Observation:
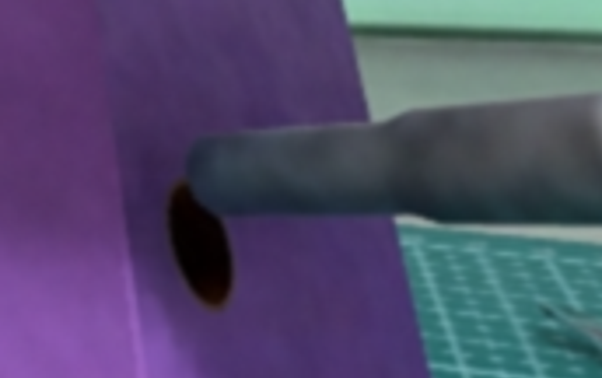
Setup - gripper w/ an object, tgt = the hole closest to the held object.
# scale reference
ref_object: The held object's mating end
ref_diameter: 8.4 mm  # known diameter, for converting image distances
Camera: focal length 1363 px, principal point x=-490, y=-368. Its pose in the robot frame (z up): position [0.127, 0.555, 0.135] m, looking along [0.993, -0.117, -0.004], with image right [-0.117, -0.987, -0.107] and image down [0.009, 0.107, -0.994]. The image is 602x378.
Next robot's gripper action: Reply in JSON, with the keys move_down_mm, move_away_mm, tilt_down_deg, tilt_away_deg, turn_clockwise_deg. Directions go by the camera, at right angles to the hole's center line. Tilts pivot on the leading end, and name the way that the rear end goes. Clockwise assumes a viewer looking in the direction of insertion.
{"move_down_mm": 5.1, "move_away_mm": 4.0, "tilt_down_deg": -3, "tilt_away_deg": -1, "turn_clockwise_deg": 0}

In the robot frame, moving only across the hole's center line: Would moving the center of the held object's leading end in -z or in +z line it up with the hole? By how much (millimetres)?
-z, 6 mm

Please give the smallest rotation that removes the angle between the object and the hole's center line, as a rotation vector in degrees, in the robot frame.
[-2, 2, 0]

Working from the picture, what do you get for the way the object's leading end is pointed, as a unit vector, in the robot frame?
[0.78, 0.57, -0.26]
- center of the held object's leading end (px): x=200, y=175
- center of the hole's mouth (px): x=200, y=243
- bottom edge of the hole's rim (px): x=216, y=305
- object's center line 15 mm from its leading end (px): x=400, y=167
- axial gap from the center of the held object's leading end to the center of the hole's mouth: 3 mm
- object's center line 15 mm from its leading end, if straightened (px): x=396, y=157
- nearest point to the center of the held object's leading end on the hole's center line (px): x=241, y=240
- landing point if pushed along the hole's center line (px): x=160, y=179
